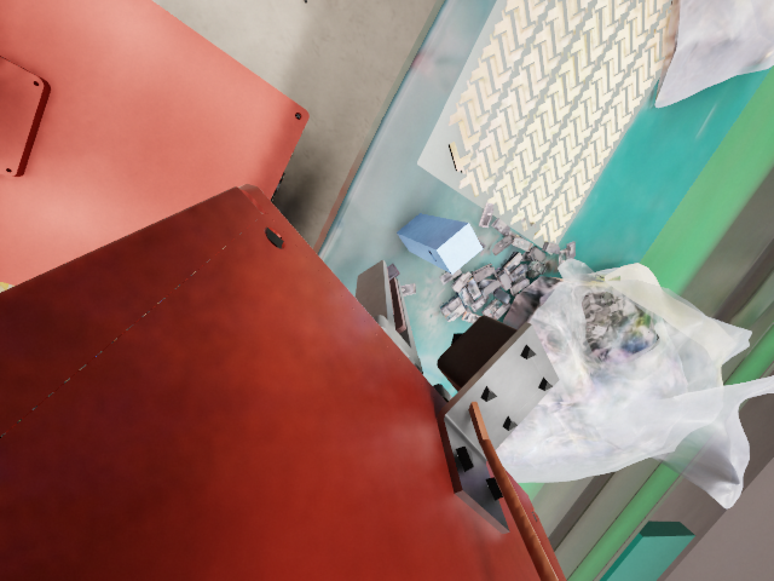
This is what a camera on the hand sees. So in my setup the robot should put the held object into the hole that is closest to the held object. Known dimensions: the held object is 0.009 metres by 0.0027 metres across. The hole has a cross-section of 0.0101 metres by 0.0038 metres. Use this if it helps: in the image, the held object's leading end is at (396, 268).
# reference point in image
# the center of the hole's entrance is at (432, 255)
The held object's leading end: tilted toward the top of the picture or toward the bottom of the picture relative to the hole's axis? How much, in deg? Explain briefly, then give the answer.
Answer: Leading end at (396, 268)
10 mm back along its center line: (384, 277)
If it were straight, that would be at (385, 278)
The difference has a component of 0.3 px toward the top of the picture
At about 1.52 px/mm, that's 0.3 / 1.52 = 0.2 mm
Its back end leans asin(0.2 / 10) = 1° that way, so its leading end points toward the bottom of the picture
=> down, 1°
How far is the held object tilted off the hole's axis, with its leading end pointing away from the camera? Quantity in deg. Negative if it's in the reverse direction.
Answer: -1
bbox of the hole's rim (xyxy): [427, 249, 437, 262]
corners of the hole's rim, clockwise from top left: (427, 249), (429, 250), (437, 262), (434, 260)
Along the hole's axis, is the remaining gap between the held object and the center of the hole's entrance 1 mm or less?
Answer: no
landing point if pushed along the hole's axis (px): (424, 245)
